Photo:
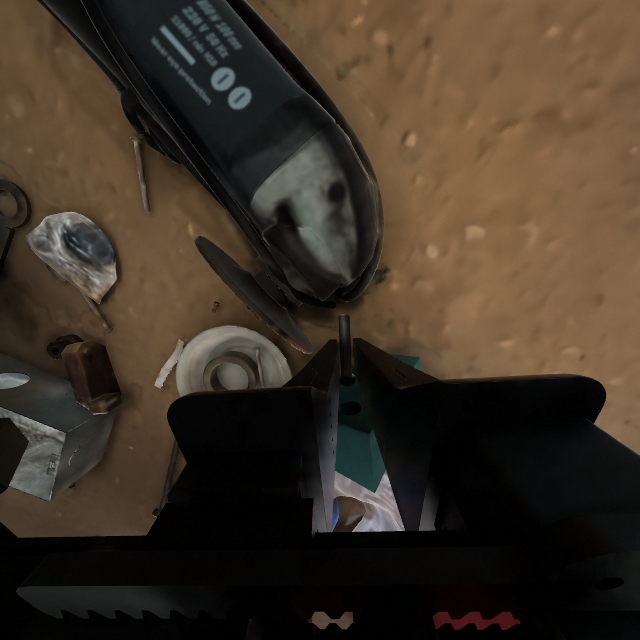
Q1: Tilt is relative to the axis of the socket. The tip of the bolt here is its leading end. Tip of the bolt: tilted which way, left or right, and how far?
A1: 3.8° to the left
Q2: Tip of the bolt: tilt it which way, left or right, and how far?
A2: 3.8° to the right
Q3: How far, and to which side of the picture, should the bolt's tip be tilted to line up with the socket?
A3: 3.8° to the right
